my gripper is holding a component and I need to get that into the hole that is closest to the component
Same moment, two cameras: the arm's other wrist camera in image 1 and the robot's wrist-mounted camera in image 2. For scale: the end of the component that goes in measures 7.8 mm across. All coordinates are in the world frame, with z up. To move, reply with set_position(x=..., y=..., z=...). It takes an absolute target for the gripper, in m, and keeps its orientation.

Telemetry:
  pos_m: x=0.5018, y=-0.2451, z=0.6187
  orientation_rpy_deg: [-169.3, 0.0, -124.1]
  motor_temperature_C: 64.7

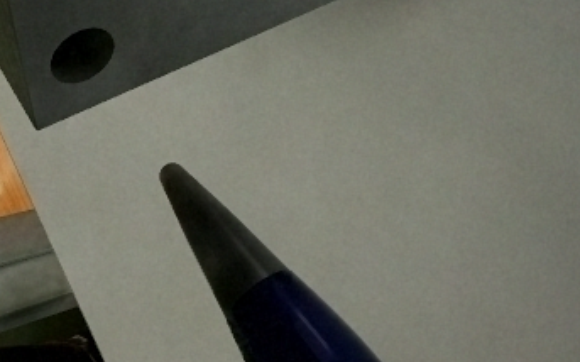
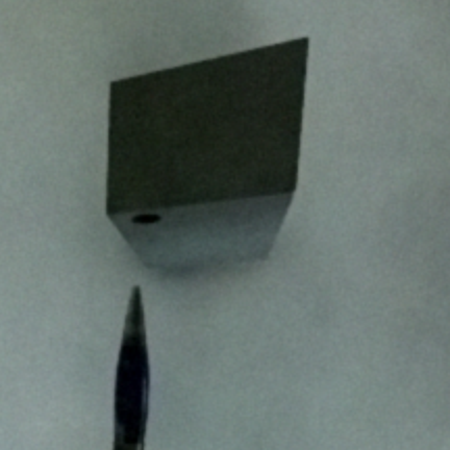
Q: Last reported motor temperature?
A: 64.7 C
